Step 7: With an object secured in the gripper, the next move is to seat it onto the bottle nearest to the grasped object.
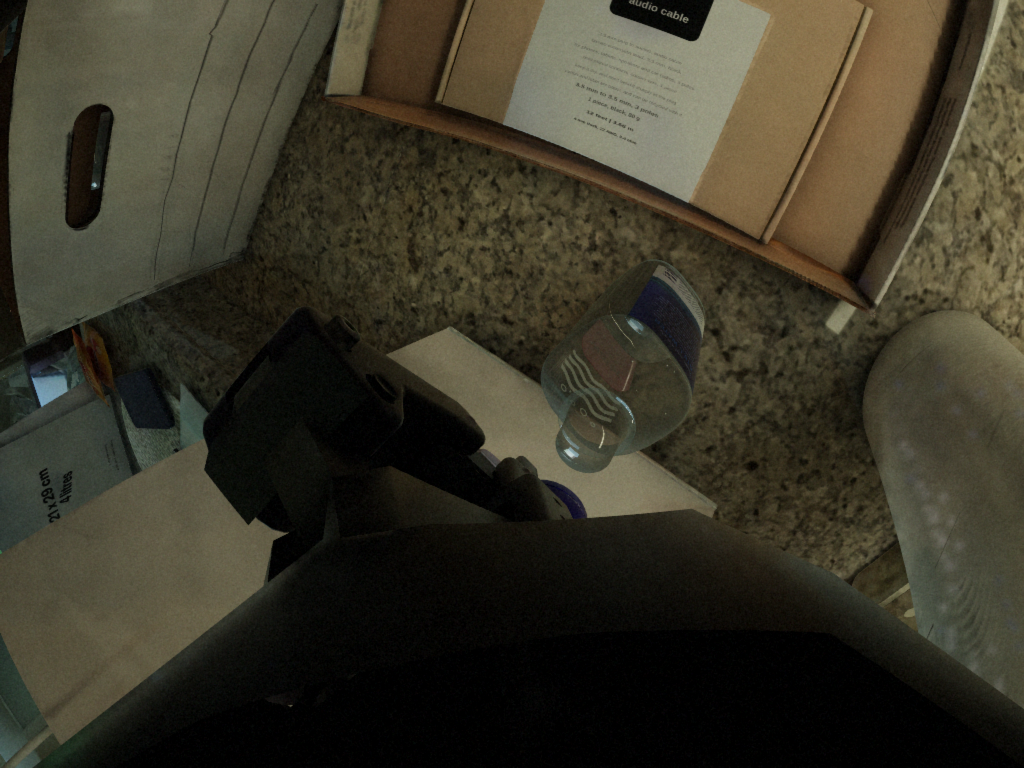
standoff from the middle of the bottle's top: 37 mm
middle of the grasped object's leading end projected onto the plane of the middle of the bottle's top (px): (579, 455)
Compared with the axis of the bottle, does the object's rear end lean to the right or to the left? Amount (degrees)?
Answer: 1 degree right
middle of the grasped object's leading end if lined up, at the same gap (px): (550, 510)
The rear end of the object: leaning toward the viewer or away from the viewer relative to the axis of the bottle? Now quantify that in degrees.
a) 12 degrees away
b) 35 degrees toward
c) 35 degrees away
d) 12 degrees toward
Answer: d
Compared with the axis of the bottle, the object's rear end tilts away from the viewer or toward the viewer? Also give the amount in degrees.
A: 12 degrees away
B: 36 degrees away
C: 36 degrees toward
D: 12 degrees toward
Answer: D
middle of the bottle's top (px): (583, 448)
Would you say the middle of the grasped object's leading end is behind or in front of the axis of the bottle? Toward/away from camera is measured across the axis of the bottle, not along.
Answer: behind
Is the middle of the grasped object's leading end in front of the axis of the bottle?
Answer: no
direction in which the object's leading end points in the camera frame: [0.32, -0.27, 0.91]
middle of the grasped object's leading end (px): (545, 516)
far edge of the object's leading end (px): (529, 546)
